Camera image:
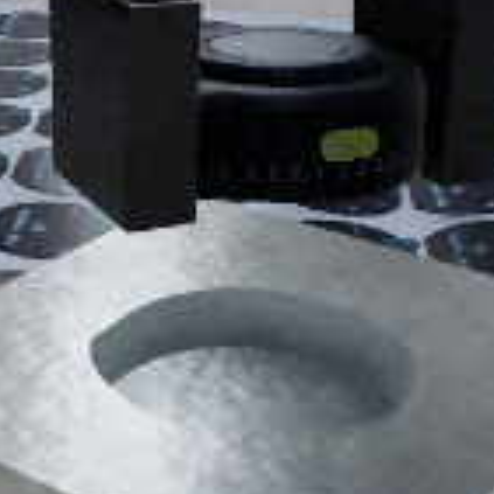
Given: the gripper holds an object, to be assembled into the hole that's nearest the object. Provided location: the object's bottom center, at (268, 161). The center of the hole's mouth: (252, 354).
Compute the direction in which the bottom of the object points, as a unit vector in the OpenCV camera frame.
[0.01, 0.99, 0.16]

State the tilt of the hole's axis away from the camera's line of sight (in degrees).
64 deg

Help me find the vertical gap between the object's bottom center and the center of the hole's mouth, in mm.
19.5 mm

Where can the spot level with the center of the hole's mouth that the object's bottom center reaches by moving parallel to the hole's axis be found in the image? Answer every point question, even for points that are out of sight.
(257, 336)

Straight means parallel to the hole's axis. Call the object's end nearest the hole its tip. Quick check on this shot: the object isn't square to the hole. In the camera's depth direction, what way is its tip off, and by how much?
Toward the camera, 2°

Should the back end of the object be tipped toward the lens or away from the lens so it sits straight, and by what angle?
Toward the lens, 2°

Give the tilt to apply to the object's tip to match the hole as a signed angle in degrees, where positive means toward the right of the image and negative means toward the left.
-3°

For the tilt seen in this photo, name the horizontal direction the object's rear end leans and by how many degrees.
Left, 3°

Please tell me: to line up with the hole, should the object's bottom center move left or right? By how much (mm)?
left, 0.5 mm

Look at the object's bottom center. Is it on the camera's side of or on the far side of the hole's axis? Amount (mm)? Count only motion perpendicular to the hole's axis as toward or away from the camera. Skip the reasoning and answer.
far side, 4.3 mm
